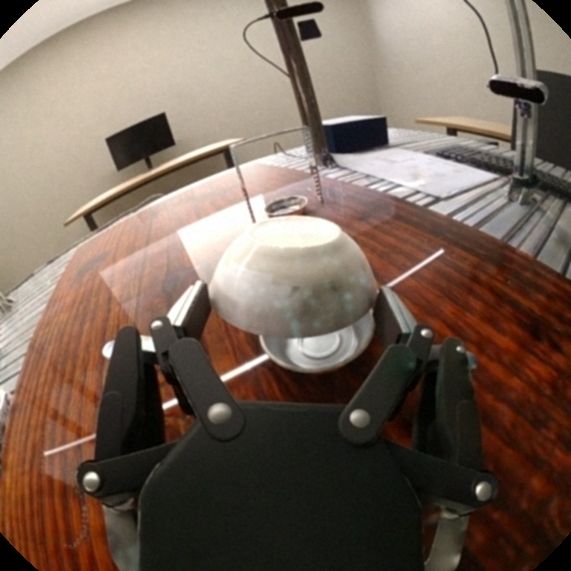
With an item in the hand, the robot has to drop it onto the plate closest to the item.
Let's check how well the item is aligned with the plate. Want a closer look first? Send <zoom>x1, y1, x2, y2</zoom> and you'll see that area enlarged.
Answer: <zoom>150, 170, 420, 440</zoom>
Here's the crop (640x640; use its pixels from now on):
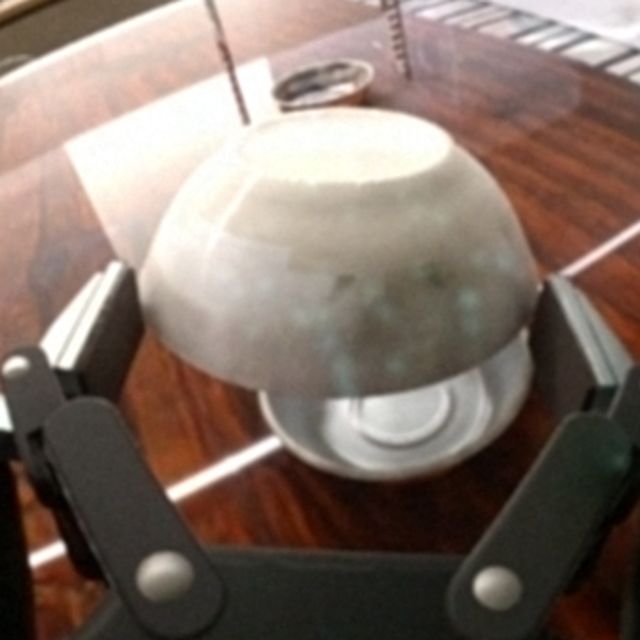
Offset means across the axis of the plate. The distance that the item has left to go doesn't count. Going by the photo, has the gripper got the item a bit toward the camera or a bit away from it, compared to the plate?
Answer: A bit away from the camera, 7.8 mm.
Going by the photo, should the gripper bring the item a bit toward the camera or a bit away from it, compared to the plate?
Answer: A bit toward the camera, 7.8 mm.
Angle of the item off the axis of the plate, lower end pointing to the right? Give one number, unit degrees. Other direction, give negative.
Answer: -12
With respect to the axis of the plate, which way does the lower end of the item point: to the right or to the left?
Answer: Left
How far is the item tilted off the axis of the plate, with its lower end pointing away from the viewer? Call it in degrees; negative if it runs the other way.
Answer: -6
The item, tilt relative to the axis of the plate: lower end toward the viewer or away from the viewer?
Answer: Toward
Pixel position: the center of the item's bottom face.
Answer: [340, 262]
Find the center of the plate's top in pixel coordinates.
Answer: [392, 356]
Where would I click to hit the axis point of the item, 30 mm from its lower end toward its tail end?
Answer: [340, 148]
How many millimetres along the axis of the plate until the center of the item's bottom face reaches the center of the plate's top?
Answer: 29.3 mm
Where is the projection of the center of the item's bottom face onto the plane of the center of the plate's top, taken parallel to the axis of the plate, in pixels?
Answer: [360, 342]
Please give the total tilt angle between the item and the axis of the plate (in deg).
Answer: 14°
